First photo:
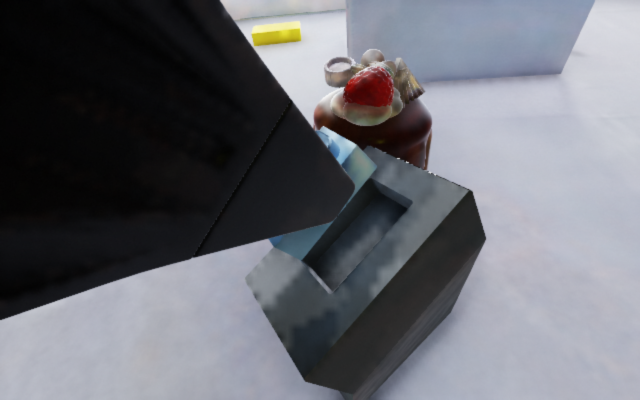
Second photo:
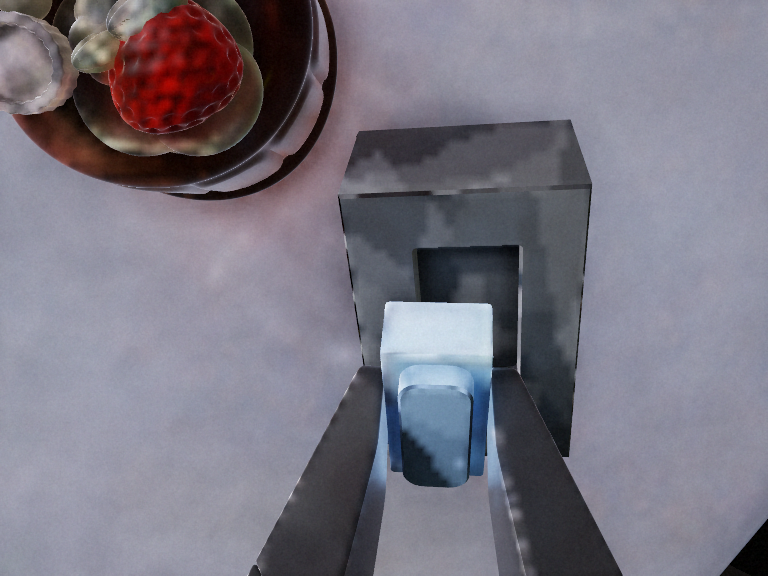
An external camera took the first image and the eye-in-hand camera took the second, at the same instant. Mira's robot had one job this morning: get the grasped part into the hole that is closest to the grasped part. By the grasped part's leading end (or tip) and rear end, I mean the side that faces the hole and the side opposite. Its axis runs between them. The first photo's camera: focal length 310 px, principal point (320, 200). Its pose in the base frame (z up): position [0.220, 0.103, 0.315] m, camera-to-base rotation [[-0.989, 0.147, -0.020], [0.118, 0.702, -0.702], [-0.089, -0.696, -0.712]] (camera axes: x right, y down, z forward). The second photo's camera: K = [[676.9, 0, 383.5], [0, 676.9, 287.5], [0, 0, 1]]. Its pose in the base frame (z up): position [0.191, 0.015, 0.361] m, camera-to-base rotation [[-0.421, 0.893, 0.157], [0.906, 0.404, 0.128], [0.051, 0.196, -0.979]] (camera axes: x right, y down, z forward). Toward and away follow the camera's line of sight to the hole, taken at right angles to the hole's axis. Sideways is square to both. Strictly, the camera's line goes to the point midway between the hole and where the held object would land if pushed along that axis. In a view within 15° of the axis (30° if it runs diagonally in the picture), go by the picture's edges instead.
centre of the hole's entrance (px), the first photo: (352, 231)
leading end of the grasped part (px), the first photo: (323, 200)
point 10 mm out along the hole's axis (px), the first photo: (336, 213)
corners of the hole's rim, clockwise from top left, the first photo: (370, 177), (414, 201), (330, 295), (296, 257)
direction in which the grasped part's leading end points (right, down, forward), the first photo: [0.60, 0.43, 0.68]
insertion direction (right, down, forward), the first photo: [0.50, 0.54, 0.68]
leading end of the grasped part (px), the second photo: (438, 369)
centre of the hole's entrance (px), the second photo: (469, 327)
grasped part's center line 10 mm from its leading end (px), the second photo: (436, 419)
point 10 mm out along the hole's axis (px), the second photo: (469, 364)
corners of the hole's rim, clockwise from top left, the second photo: (411, 248), (523, 244), (519, 395), (424, 395)
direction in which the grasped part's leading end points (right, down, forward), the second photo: [0.09, -0.69, 0.72]
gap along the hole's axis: 12.0 mm
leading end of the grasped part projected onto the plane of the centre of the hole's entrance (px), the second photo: (440, 325)
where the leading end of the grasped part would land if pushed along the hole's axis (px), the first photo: (342, 221)
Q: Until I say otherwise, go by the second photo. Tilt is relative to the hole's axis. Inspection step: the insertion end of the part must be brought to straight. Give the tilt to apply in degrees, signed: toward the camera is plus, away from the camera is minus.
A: -8.5°
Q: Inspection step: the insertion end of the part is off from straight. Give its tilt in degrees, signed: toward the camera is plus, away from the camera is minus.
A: 8.5°
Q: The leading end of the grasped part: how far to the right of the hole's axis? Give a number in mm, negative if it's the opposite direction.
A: -5.1
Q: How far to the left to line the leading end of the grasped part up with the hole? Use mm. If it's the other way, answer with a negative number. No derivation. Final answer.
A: -5.1
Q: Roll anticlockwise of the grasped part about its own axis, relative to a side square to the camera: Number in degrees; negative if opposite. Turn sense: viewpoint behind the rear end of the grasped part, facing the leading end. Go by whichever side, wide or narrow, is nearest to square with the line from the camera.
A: +1.5
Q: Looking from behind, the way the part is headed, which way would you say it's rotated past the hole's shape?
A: Clockwise.
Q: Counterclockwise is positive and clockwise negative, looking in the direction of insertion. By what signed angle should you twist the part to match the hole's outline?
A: +3.2°
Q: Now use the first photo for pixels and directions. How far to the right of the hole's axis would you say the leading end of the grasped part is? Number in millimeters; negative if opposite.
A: -0.1
